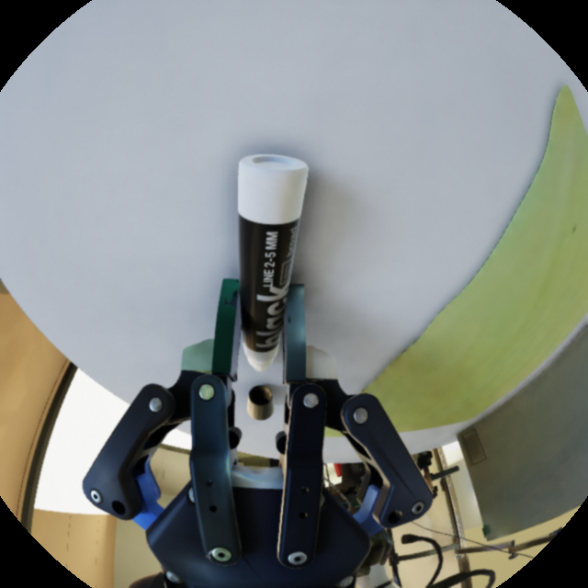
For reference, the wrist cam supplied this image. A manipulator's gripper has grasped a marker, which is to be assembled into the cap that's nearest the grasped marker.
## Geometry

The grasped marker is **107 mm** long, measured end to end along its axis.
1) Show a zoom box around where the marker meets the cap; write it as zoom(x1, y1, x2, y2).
zoom(180, 270, 340, 430)
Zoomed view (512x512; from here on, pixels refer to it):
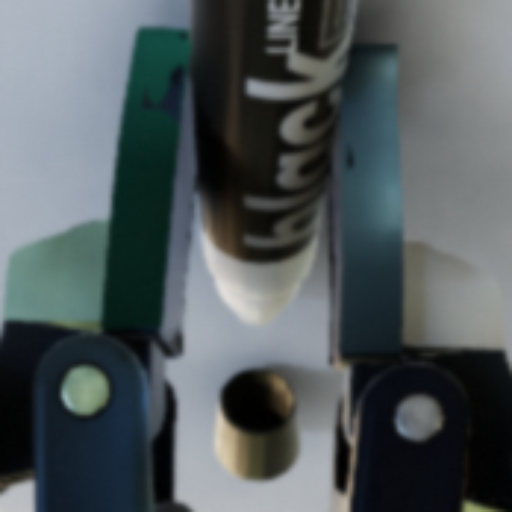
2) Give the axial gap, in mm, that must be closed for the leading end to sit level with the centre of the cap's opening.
32.7 mm
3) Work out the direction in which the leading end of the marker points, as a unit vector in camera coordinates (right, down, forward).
[-0.13, 0.71, 0.69]
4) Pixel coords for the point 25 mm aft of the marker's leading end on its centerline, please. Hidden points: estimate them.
(259, 225)
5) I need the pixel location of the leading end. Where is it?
(256, 305)
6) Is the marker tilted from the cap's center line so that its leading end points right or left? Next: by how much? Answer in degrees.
1° left
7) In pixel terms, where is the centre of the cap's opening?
(258, 400)
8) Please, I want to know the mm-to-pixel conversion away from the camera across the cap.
4.2
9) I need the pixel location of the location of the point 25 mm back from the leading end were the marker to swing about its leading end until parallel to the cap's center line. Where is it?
(258, 214)
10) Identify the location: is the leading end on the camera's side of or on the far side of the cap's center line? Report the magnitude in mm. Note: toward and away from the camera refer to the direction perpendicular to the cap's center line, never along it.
2.2 mm to the far side
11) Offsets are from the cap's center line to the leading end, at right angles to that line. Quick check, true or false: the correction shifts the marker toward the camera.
True
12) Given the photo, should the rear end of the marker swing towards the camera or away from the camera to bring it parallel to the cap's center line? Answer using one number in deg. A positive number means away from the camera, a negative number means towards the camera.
+5
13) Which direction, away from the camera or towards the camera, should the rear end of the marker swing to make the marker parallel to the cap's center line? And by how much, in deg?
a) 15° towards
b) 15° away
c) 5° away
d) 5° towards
c
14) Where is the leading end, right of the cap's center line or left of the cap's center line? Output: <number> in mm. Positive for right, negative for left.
-0.4
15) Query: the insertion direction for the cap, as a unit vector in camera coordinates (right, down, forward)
[-0.11, 0.77, 0.62]
